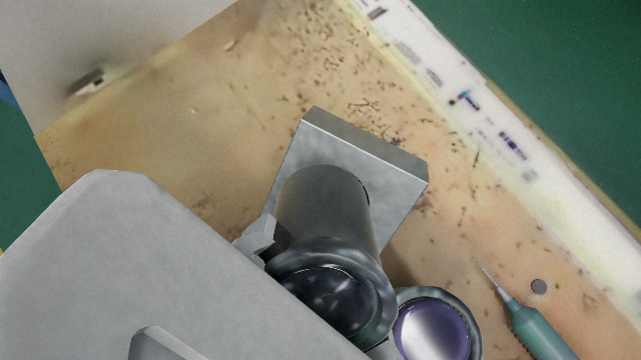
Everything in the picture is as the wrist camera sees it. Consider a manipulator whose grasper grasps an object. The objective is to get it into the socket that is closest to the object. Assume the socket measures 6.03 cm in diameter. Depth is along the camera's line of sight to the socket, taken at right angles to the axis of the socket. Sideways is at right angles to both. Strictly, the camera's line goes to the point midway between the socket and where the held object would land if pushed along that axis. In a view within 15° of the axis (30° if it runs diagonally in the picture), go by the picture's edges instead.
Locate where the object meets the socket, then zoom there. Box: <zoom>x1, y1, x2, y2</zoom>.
<zoom>210, 90, 480, 360</zoom>
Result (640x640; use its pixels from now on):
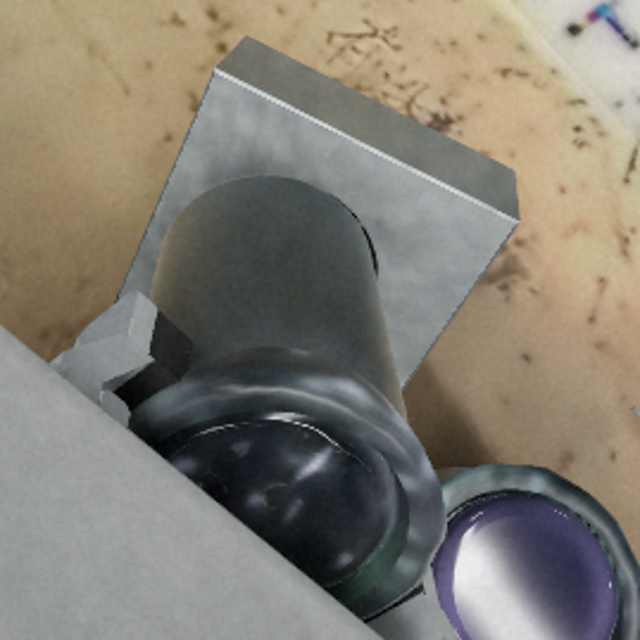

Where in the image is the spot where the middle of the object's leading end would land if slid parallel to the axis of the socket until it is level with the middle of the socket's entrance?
(277, 238)

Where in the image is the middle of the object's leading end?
(265, 265)

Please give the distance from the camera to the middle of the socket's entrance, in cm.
26.2 cm

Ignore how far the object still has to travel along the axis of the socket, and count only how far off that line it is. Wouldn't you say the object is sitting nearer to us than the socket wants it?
Yes

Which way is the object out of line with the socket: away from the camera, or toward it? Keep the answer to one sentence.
It is out of line toward the camera.

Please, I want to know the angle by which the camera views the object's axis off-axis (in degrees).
30°

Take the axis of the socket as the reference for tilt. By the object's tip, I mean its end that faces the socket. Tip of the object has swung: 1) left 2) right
1

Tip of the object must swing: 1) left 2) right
2

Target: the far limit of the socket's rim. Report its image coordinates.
(246, 339)

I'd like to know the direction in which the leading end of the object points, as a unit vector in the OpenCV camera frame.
[0.01, -0.45, 0.90]

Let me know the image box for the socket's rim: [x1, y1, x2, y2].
[184, 176, 377, 349]

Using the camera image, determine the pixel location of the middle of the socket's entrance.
(278, 266)
